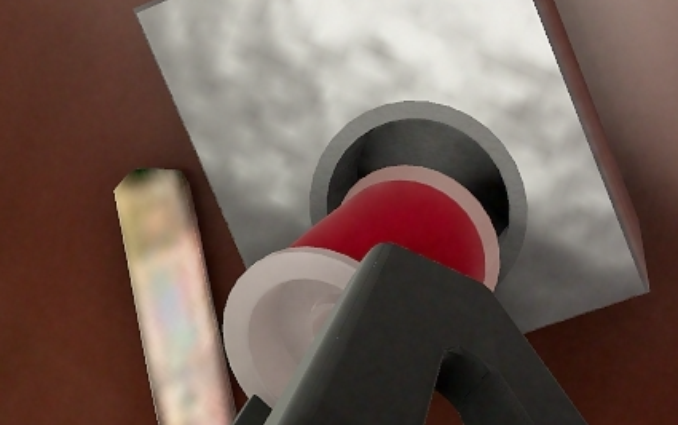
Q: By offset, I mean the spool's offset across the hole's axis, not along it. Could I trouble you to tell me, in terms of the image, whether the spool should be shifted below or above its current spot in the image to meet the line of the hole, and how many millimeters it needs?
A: Above, 3.5 mm

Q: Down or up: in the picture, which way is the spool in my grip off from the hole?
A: down

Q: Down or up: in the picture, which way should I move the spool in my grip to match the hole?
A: up

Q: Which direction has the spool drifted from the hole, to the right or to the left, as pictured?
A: It has drifted to the right.

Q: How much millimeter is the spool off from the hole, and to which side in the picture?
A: 1.0 mm to the right

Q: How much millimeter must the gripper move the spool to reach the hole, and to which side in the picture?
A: 1.0 mm to the left

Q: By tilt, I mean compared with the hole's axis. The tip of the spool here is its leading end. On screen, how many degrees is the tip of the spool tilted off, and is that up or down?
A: 7°, up

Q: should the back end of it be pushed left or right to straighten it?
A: right

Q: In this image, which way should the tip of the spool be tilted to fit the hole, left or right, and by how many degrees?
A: Left, 11 degrees
